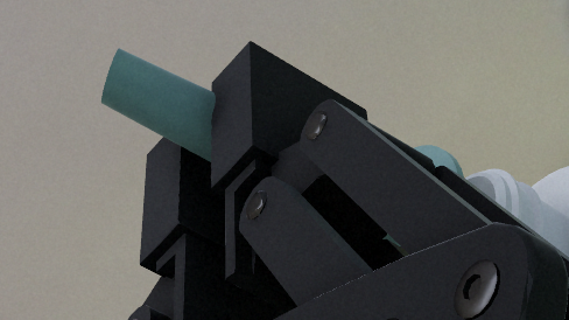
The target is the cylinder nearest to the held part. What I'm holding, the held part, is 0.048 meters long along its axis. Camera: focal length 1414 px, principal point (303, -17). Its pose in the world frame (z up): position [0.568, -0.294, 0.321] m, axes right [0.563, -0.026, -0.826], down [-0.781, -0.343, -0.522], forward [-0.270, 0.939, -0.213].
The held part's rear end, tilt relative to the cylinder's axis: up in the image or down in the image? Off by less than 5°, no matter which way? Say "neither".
neither

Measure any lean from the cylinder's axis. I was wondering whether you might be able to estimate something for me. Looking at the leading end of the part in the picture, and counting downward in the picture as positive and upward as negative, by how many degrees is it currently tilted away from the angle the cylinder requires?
-4°

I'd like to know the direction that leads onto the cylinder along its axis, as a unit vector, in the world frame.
[0.00, 0.00, -1.00]

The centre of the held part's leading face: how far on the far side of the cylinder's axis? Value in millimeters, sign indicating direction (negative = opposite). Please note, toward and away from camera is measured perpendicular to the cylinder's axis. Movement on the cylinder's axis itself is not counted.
0

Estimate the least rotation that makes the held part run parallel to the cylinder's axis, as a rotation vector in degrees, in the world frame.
[-14, -2, 0]

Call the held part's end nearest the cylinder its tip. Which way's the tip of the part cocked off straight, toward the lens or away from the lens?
Away

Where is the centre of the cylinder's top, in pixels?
(445, 246)

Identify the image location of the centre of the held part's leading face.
(408, 224)

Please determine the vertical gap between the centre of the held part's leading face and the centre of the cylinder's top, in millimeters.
6

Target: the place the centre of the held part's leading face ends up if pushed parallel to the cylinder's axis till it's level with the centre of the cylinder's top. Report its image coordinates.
(444, 246)
